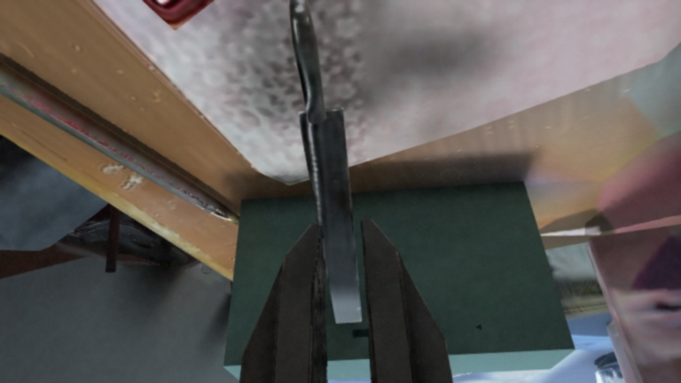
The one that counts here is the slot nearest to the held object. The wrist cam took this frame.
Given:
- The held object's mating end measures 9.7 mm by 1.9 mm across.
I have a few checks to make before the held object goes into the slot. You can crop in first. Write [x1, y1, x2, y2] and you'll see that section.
[300, 260, 400, 360]
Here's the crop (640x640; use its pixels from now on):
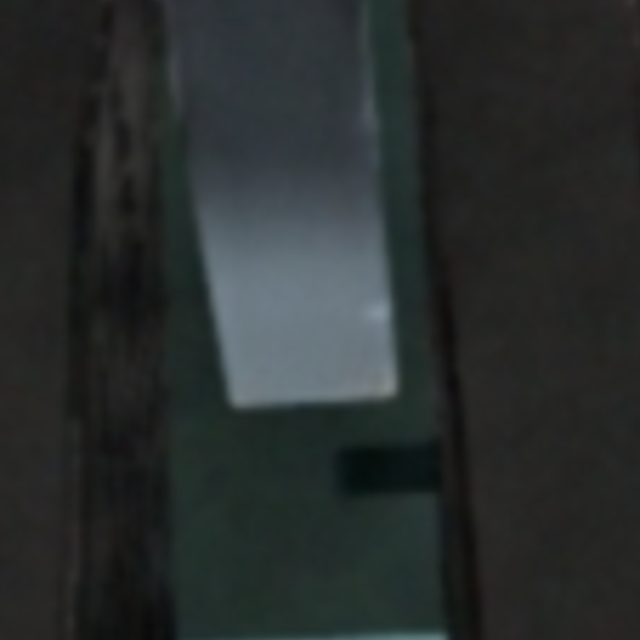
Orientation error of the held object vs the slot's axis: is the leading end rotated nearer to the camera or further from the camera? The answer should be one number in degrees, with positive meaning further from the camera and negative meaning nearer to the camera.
-8
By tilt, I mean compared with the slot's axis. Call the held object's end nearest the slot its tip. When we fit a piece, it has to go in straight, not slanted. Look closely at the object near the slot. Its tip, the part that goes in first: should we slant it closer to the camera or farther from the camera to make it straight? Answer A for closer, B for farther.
B
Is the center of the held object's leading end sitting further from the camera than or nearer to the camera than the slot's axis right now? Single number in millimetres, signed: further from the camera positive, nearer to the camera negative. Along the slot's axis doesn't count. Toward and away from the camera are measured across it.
+2.0
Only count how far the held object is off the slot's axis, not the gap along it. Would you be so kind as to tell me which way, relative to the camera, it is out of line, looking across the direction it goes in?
Away from the camera
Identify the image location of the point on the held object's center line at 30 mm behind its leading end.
(275, 111)
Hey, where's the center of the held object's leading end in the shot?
(314, 389)
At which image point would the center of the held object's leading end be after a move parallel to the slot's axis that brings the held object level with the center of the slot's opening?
(324, 446)
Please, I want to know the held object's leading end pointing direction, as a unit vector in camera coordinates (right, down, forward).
[0.08, 0.67, 0.74]
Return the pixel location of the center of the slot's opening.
(421, 467)
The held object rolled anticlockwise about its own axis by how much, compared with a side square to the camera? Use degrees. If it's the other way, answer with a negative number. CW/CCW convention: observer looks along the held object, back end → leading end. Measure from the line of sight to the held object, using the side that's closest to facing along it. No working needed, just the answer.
-6
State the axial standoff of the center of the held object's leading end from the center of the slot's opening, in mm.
10.8 mm
